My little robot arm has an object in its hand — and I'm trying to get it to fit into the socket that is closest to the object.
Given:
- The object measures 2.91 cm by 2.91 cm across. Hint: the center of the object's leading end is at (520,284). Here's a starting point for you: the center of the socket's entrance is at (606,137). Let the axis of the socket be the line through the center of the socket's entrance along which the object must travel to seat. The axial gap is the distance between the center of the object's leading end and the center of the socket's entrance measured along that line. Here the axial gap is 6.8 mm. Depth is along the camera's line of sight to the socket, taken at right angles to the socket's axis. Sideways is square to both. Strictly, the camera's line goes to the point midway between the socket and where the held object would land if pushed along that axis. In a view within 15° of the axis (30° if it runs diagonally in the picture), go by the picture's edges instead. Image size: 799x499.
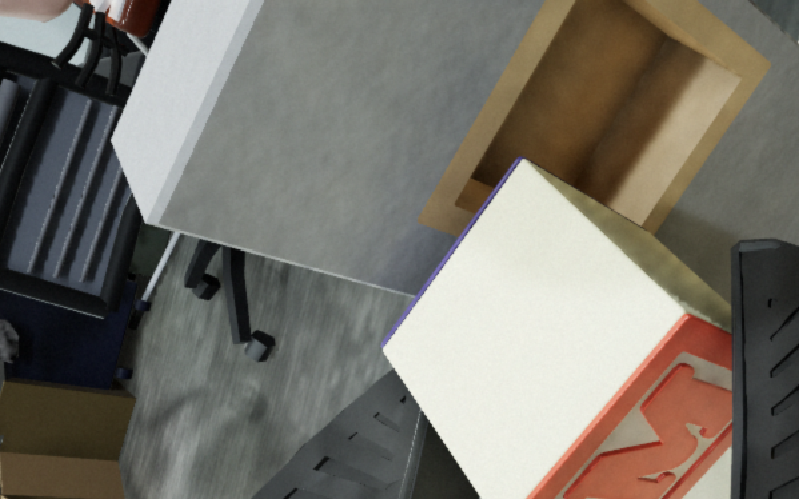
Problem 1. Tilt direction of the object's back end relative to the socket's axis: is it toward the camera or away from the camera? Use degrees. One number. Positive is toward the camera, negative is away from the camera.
-4
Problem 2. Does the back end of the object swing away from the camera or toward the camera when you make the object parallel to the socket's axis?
toward
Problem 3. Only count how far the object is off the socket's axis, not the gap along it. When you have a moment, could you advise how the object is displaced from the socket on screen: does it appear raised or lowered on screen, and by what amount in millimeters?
Lowered, 22 mm
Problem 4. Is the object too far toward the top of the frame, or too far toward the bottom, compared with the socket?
Too far toward the bottom
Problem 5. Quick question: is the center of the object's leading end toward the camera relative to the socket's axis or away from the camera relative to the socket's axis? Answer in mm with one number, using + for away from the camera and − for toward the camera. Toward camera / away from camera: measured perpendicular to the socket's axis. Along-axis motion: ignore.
-1
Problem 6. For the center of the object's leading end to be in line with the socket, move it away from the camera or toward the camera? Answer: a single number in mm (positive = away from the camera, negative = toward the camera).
1
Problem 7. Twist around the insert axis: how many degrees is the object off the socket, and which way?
4°, clockwise
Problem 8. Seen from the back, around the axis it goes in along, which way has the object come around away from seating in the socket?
Clockwise
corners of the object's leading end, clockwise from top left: (519,153), (646,229), (521,383), (378,346)
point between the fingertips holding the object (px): (550,299)
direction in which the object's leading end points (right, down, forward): [-0.51, -0.61, 0.60]
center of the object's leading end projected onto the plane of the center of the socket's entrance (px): (495,257)
